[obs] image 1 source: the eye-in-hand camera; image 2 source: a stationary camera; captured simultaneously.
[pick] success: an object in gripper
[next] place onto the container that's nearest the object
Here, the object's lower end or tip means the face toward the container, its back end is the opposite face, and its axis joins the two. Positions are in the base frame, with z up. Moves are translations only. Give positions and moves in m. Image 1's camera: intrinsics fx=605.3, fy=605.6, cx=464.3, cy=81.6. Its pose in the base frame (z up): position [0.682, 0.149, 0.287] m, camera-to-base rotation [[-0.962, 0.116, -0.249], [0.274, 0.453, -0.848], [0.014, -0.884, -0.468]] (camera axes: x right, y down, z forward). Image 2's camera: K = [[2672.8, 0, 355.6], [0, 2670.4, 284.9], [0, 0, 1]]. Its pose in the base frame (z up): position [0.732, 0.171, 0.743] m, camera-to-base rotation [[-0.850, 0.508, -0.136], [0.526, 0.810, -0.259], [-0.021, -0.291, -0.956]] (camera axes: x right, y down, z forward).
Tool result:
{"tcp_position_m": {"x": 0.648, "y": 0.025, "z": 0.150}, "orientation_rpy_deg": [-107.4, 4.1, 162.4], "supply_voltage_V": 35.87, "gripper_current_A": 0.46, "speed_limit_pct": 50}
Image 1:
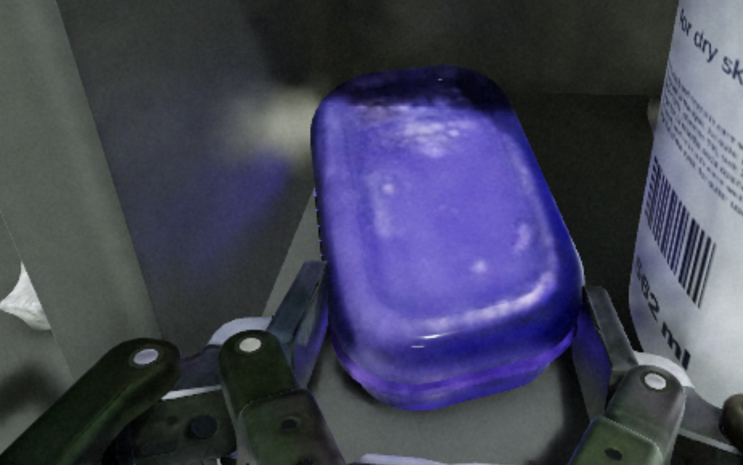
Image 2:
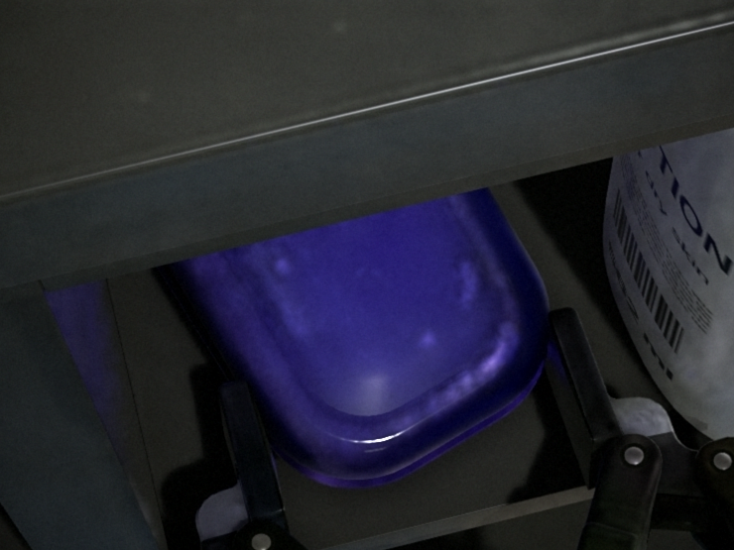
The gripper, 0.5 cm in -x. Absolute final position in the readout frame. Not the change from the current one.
{"x": 0.643, "y": 0.025, "z": 0.150}
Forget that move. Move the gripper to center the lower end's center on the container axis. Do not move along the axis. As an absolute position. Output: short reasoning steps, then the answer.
Now at {"x": 0.648, "y": 0.025, "z": 0.150}
Move by {"x": 0.001, "y": -0.001, "z": 0.000}
x: 0.648 + 0.001 = 0.649
y: 0.025 - 0.001 = 0.024
z: 0.150 + 0.000 = 0.150
So: {"x": 0.649, "y": 0.024, "z": 0.150}
